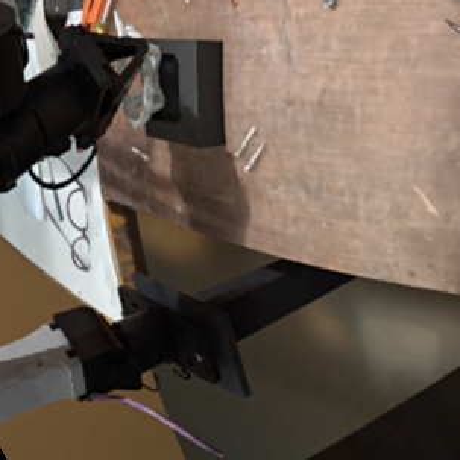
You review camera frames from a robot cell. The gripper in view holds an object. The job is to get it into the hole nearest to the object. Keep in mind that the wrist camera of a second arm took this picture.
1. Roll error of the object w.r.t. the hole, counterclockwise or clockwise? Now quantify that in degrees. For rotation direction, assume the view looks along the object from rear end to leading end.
0°
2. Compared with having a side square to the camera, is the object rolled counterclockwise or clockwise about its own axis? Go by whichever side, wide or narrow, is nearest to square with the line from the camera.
Clockwise
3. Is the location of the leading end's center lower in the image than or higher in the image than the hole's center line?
Higher
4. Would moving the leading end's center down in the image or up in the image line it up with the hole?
Down
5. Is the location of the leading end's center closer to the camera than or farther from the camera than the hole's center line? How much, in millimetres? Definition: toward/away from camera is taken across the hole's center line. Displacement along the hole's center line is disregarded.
Can't tell exactly from this view: somewhere between 4 mm closer and 10 mm farther. I'd look again from closer, or from another side.
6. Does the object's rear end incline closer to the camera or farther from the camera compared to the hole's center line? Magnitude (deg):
8° farther
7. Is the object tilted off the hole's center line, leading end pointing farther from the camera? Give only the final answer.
No
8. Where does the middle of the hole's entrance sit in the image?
(162, 88)
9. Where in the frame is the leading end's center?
(152, 75)
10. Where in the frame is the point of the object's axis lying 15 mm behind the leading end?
(140, 77)
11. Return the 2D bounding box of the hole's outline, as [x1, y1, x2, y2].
[147, 52, 180, 126]
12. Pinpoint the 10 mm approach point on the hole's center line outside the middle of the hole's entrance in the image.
(155, 88)
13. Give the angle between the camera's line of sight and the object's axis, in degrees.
67
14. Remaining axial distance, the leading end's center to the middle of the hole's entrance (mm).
8 mm
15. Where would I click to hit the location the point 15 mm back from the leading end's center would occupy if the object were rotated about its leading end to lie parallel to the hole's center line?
(141, 76)
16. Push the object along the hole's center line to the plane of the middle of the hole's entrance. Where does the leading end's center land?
(158, 75)
